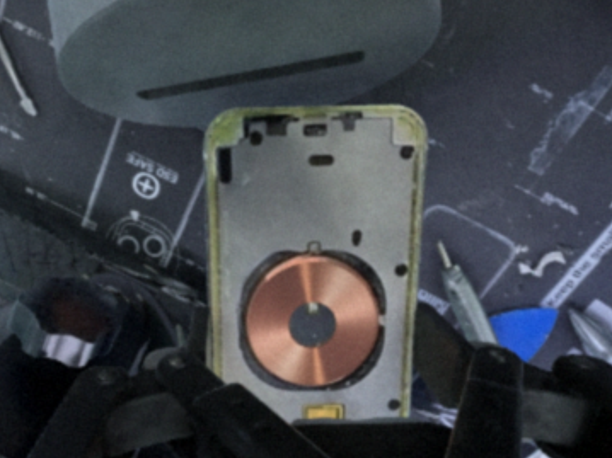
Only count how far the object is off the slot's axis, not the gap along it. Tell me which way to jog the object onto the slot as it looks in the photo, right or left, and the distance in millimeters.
Left, 22.1 millimeters
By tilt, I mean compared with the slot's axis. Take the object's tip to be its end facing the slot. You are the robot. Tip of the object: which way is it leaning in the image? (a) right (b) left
a
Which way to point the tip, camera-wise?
Away from the camera.
